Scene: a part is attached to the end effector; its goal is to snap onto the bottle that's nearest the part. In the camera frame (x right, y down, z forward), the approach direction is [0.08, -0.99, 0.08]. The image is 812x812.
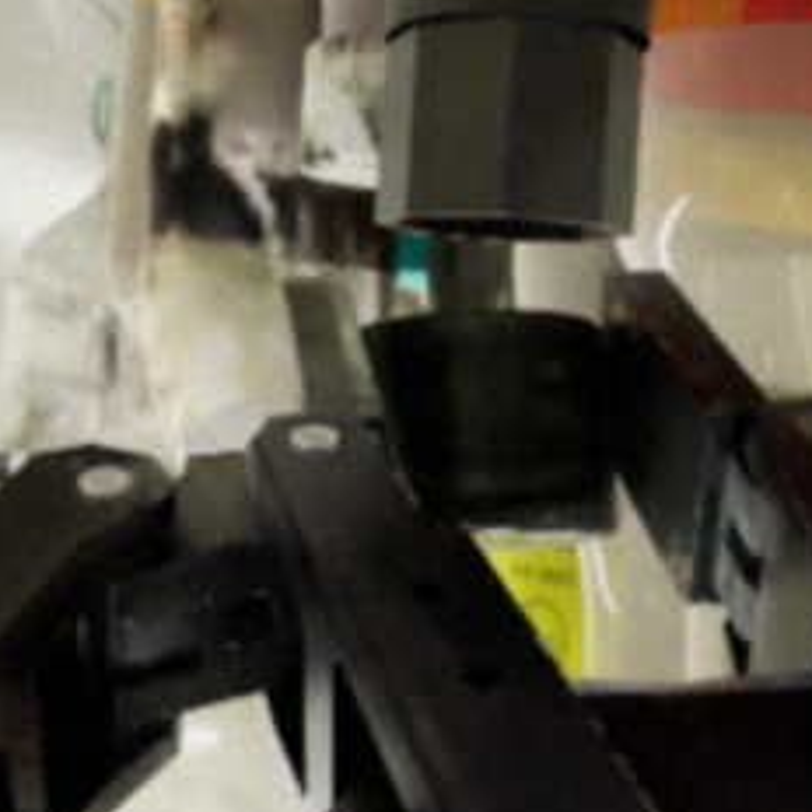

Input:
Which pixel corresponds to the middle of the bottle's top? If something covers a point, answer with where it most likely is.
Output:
x=500, y=228

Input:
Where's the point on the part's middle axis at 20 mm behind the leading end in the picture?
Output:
x=475, y=505

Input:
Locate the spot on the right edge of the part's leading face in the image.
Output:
x=604, y=329

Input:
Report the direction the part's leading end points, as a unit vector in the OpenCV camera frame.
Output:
[-0.03, -0.96, 0.27]

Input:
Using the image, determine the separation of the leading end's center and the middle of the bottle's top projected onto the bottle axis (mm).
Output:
12 mm

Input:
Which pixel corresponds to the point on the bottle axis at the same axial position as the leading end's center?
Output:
x=494, y=339

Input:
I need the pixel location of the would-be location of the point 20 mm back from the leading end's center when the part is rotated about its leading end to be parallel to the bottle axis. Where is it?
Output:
x=450, y=505

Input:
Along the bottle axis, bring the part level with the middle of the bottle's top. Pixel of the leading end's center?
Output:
x=467, y=237

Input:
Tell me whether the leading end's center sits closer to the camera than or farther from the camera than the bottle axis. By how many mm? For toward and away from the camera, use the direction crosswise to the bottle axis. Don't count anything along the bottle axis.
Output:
Unclear from this view: probably between 8 mm farther and 25 mm farther. A closer look or another angle would help.

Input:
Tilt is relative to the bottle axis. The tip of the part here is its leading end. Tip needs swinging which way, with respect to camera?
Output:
Toward the camera.

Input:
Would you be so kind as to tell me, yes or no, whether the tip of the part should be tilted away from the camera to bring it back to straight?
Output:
No

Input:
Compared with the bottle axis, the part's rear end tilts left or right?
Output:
Right

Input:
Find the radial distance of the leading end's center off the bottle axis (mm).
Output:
13 mm
